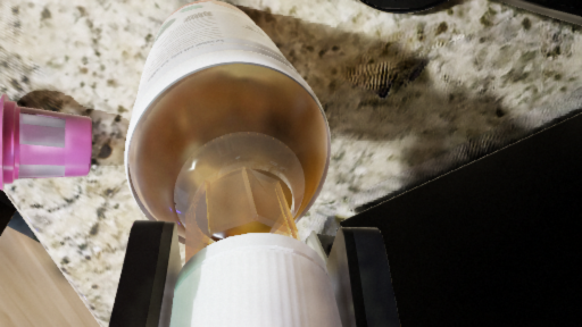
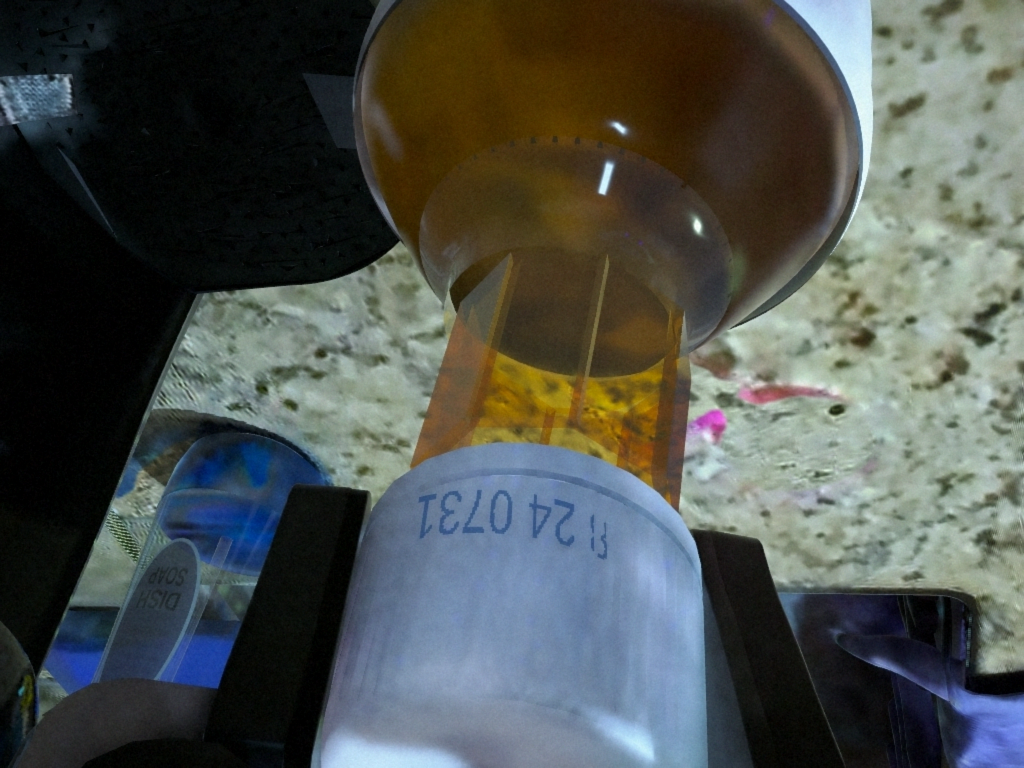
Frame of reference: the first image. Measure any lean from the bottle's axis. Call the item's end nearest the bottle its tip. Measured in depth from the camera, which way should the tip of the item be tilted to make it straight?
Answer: Away from the camera
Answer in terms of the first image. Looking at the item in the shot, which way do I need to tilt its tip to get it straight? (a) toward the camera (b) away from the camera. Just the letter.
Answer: b
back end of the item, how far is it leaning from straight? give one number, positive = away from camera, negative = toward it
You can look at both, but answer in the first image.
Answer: +8°
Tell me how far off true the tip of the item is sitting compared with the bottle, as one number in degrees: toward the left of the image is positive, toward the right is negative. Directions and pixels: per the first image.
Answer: -5°
